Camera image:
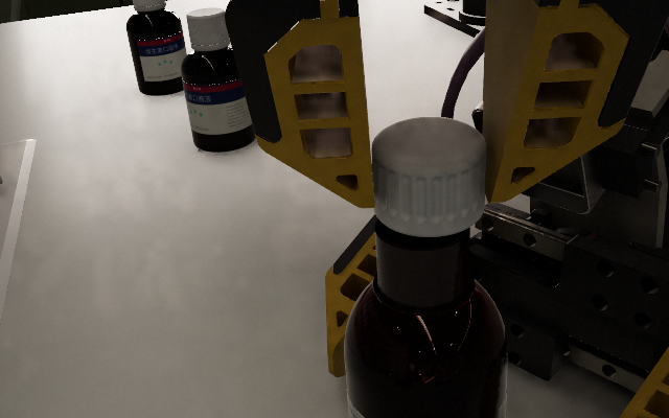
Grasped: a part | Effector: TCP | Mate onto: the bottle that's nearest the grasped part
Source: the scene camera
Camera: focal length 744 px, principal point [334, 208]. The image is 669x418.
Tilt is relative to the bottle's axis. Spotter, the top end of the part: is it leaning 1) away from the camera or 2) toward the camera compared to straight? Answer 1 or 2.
2
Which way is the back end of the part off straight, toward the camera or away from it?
Toward the camera, by 5°.
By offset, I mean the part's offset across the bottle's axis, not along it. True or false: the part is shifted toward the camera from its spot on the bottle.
False
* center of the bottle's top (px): [422, 225]
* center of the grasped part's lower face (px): [428, 205]
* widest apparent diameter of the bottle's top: 96 px
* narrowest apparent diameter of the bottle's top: 48 px
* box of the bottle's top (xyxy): [374, 203, 470, 251]
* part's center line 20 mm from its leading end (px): [428, 140]
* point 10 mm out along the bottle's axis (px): [421, 193]
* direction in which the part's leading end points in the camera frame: [0.07, 0.83, 0.56]
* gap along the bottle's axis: 5 mm
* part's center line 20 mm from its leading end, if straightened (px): [427, 136]
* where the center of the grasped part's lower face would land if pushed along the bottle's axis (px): [428, 220]
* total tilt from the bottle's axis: 5 degrees
